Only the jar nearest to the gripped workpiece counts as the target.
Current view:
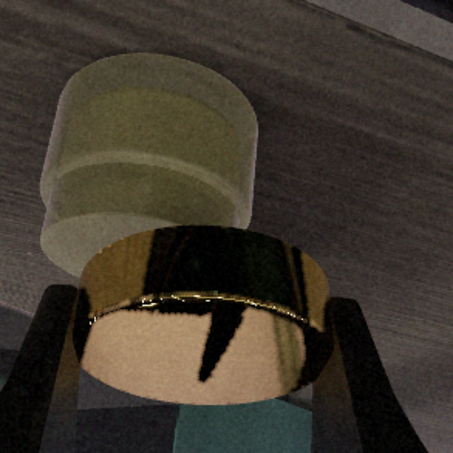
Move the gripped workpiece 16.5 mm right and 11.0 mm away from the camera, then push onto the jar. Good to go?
Not yet. That move goes the wrong way. Swing the gripped workpiece's back end 3° left and 9° away from the camera, pivoting on its leading end. Shift the gripped workpiece 16.5 mm left and 11.0 mm away from the camera. Then slide it straight on.
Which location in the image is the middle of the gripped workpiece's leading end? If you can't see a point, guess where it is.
[203, 296]
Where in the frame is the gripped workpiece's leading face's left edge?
[80, 286]
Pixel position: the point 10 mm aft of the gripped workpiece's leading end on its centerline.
[202, 337]
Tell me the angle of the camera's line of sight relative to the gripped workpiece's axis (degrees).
61°
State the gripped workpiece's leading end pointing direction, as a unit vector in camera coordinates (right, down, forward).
[0.04, -0.85, 0.53]
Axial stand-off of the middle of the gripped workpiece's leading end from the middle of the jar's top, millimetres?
11.2 mm
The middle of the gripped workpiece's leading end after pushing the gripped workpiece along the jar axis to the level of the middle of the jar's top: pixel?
[208, 251]
